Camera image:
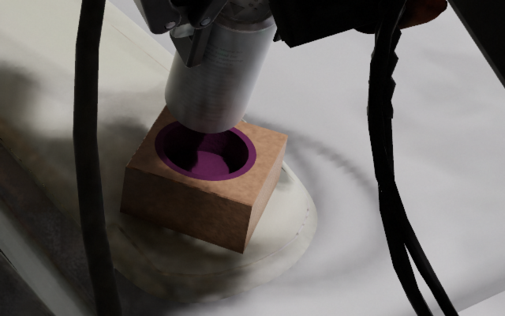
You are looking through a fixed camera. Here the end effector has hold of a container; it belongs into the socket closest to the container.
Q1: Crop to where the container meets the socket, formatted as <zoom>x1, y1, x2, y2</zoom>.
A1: <zoom>80, 0, 370, 290</zoom>
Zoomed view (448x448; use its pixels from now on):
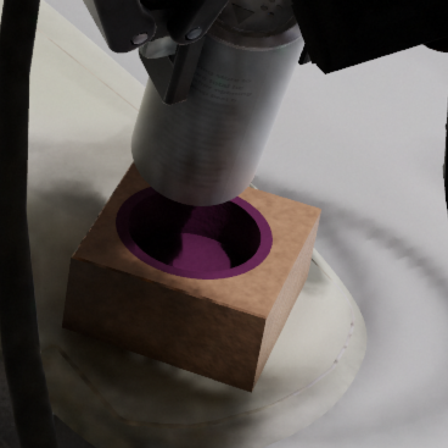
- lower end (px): (194, 151)
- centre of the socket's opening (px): (194, 229)
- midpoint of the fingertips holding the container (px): (227, 60)
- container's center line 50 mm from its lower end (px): (224, 61)
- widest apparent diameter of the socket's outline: 134 px
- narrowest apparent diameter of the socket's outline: 80 px
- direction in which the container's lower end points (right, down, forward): [-0.20, 0.50, 0.84]
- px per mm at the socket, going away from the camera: 1.8
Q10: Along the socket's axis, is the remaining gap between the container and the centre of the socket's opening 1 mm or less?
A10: no
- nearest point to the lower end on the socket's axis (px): (206, 161)
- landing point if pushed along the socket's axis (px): (183, 219)
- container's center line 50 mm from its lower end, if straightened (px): (216, 17)
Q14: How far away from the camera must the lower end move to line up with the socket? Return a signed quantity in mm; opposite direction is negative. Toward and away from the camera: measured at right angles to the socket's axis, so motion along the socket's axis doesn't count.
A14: -4.8
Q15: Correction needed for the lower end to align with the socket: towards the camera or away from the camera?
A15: towards
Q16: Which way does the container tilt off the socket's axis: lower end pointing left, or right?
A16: left
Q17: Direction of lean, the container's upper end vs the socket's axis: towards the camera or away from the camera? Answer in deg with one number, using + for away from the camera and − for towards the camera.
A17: -21
